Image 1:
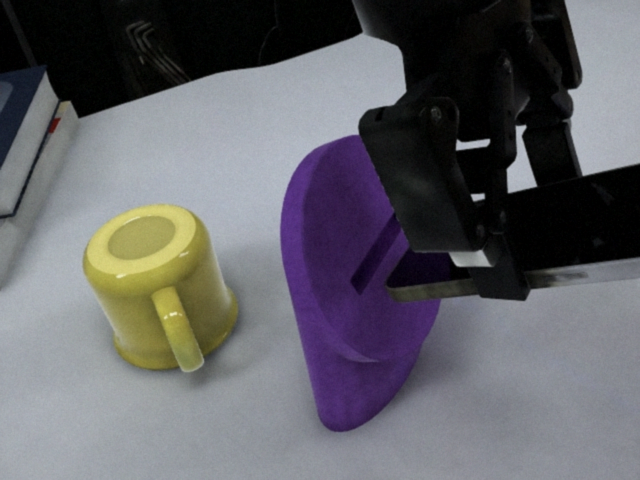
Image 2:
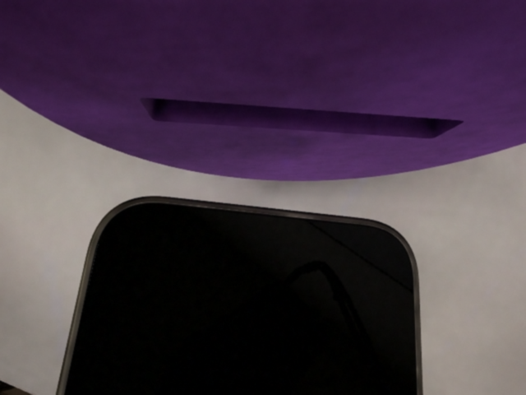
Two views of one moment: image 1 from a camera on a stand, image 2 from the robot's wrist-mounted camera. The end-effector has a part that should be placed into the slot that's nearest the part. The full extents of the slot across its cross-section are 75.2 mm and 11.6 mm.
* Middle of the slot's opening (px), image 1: (382, 245)
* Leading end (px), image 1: (410, 254)
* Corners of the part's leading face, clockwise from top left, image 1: (429, 216), (436, 228), (390, 297), (381, 283)
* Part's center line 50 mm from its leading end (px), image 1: (488, 241)
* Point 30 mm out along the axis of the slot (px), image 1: (425, 237)
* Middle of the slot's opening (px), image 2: (305, 120)
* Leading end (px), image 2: (266, 210)
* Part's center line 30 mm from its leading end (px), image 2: (254, 344)
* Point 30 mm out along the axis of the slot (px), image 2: (305, 245)
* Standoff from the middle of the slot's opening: 21.9 mm
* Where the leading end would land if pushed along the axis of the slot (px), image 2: (267, 125)
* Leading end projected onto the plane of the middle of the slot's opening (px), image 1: (379, 260)
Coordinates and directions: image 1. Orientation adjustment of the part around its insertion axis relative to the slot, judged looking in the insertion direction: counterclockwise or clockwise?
counterclockwise
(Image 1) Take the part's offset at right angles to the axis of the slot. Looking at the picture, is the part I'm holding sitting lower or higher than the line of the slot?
lower
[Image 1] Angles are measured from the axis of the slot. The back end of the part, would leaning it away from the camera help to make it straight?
Yes
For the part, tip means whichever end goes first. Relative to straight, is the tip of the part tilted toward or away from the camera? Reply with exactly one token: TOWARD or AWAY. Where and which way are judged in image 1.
AWAY
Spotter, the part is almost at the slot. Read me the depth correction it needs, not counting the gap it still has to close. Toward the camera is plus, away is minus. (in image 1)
-5.1 mm
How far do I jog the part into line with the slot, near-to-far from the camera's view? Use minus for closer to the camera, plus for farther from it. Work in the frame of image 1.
+5.1 mm
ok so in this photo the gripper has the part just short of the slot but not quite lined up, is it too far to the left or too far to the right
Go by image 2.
too far to the left
